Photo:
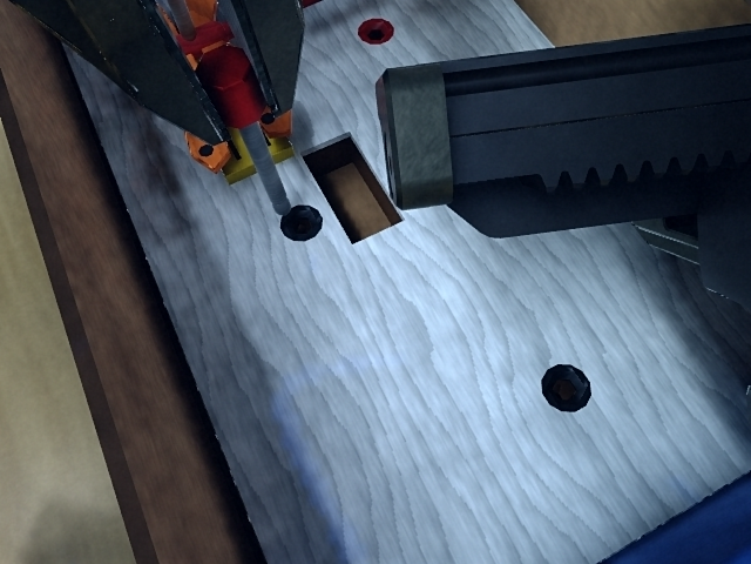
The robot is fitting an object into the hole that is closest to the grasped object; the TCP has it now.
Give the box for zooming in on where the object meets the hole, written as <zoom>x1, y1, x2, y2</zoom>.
<zoom>210, 100, 360, 250</zoom>
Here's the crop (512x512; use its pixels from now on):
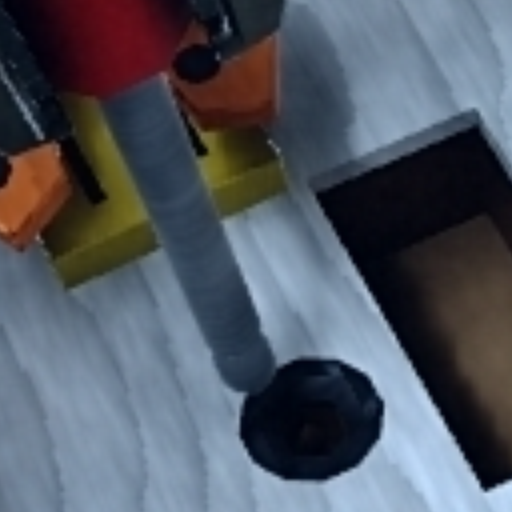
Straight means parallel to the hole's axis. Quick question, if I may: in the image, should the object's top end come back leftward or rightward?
It should come back 3° rightward.
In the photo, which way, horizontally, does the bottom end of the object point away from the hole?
Right
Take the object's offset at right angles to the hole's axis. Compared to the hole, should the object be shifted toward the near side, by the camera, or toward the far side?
Toward the near side, 3.4 mm.
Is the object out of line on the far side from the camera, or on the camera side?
On the far side from the camera, 3.4 mm.
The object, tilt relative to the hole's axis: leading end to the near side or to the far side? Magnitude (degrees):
4° to the far side
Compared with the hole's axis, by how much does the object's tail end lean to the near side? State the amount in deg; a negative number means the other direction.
4
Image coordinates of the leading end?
(255, 385)
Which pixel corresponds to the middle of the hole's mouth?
(311, 418)
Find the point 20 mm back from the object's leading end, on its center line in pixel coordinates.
(191, 232)
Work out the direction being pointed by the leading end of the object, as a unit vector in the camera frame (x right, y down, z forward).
[0.06, 0.36, 0.93]
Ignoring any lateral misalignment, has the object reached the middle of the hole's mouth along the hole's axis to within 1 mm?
Yes
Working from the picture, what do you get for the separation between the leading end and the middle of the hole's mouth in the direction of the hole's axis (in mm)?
0.8
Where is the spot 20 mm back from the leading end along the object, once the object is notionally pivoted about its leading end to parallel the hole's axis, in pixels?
(201, 210)
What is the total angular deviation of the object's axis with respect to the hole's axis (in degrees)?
5
